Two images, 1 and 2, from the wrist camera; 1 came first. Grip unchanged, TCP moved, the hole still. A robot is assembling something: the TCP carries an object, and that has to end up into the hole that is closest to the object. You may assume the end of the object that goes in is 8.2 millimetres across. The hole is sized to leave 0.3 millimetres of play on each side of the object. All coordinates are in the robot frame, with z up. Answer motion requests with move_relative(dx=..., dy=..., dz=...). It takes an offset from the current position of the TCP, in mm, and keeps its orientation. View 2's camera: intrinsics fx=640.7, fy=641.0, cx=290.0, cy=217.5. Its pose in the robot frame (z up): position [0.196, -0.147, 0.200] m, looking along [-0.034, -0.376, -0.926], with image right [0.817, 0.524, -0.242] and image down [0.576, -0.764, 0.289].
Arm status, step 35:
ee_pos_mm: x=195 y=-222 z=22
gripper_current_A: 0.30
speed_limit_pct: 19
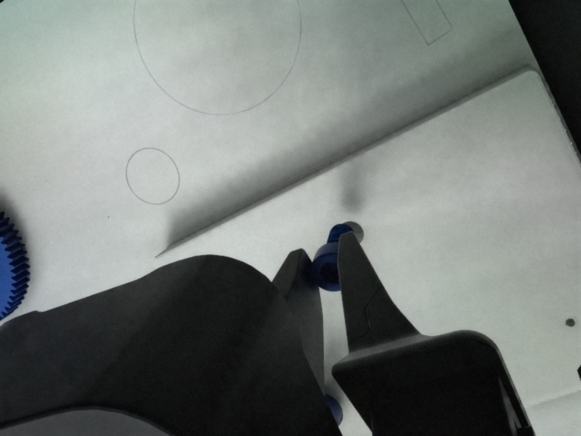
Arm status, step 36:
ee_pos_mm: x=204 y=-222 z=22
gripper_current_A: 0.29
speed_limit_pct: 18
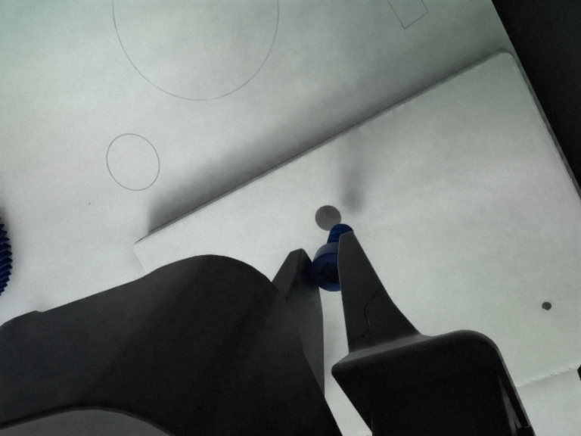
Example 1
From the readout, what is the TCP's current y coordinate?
-222 mm
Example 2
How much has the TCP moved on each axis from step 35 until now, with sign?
x=9 y=0 z=0
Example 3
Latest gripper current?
0.29 A
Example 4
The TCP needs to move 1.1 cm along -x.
move_relative(dx=-11, dy=0, dz=0)
